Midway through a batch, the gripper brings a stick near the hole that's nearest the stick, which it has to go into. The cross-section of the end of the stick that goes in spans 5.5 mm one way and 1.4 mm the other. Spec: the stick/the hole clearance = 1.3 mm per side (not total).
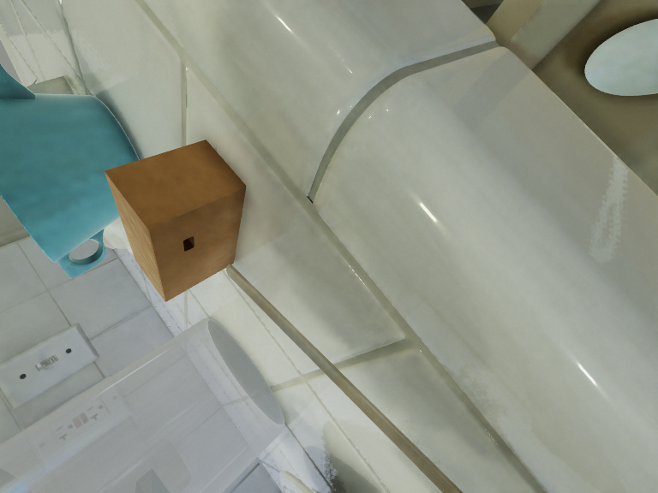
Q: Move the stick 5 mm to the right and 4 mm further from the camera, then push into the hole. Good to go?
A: Not yet. That move goes the wrong way. Tilt the stick's tail end 5° to the left and 12° further from the camera, pivoting on its leading end. Turn it 7° anticlockwise, as seen from its tail end. Move the stick 5 mm to the left and 4 mm further from the camera. Then push it straight in.

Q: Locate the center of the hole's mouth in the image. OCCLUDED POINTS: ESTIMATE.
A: (189, 243)

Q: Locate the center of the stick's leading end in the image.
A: (227, 268)

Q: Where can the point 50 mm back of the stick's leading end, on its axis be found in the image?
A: (334, 373)

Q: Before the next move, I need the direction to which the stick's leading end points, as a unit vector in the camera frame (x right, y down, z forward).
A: [-0.72, -0.58, 0.38]

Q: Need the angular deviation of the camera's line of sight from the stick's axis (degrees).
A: 58°

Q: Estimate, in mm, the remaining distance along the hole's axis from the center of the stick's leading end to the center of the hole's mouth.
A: 18 mm

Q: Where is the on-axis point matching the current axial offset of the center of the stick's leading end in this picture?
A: (217, 280)

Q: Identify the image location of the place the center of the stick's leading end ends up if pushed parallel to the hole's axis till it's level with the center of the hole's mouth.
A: (198, 231)
